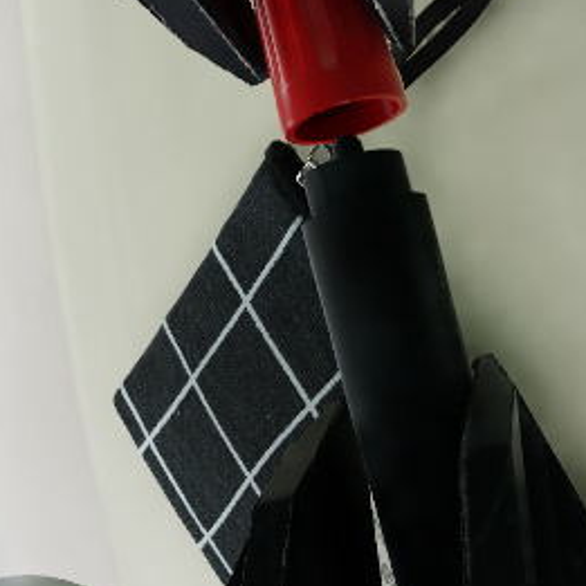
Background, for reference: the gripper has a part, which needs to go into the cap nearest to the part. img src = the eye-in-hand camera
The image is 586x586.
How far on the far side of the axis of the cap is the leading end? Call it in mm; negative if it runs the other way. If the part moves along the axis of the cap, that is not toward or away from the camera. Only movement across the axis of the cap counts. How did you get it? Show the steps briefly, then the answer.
Leading end at [343, 134], cap at [346, 120]
Gap along the axis ≈ 2.4 mm
Pushed straight in, it lands at [339, 120]
Its miss has a component of 2.8 px closer to the camera
Scale that way ≈ 1.97 px/mm
Offset = 2.8 / 1.97 = 1.4 mm
Answer: -1.4

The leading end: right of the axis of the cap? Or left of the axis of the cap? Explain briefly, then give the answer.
Leading end at [343, 134], cap at [346, 120]
Gap along the axis ≈ 2.4 mm
Pushed straight in, it lands at [339, 120]
Its miss has a component of 6.3 px left
Scale that way ≈ 6.63 px/mm
Offset = 6.3 / 6.63 = 1.0 mm
Answer: Left

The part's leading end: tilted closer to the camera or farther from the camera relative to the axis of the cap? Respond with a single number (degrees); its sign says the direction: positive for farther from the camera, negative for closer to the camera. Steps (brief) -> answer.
If it were straight, the part would be seen about 74° from end-on
It's seen about 74° from end-on
Its back end leans 74 - 74 = 0°
Answer: 0

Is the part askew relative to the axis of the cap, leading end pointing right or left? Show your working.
Leading end at [343, 134]
50 mm back along its center line: [428, 461]
If it were straight, that would be at [437, 460]
The difference has a component of 9.1 px left
At about 6.89 px/mm, that's 9.1 / 6.89 = 1.3 mm
Its back end leans asin(1.3 / 50) = 1° that way, so its leading end points right
Answer: Right
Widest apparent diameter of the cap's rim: 109 px
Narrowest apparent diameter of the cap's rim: 32 px
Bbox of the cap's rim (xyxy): [293, 98, 398, 141]
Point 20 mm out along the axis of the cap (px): [382, 245]
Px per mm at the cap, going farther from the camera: 1.9
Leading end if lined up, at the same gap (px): [350, 135]
